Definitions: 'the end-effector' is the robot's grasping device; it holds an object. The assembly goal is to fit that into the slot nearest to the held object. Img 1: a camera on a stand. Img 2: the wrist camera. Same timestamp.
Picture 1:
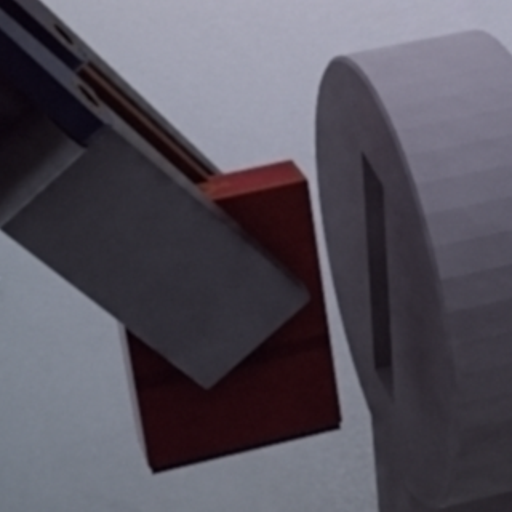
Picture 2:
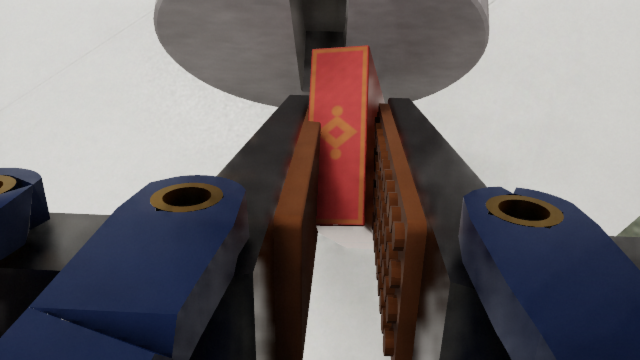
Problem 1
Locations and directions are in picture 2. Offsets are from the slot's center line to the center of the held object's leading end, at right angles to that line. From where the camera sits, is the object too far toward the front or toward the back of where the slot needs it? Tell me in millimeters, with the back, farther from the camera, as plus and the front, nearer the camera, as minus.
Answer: -6 mm
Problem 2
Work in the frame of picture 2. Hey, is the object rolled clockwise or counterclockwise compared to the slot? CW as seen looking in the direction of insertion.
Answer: Counterclockwise
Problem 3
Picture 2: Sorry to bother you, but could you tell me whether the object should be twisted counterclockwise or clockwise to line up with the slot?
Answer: Clockwise
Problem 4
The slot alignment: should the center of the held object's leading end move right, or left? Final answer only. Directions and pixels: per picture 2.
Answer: Left
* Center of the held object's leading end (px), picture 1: (318, 294)
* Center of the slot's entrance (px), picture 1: (378, 281)
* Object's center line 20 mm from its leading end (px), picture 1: (196, 322)
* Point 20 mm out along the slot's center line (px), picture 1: (261, 306)
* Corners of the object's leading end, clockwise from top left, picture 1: (292, 158), (309, 178), (344, 429), (327, 402)
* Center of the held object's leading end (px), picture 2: (358, 93)
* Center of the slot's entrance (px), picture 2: (320, 54)
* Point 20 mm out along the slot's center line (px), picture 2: (316, 134)
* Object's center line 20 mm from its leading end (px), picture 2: (355, 183)
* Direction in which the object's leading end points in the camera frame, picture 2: [0.05, -0.97, 0.22]
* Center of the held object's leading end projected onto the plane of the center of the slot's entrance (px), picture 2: (360, 41)
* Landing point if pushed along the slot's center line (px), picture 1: (393, 278)
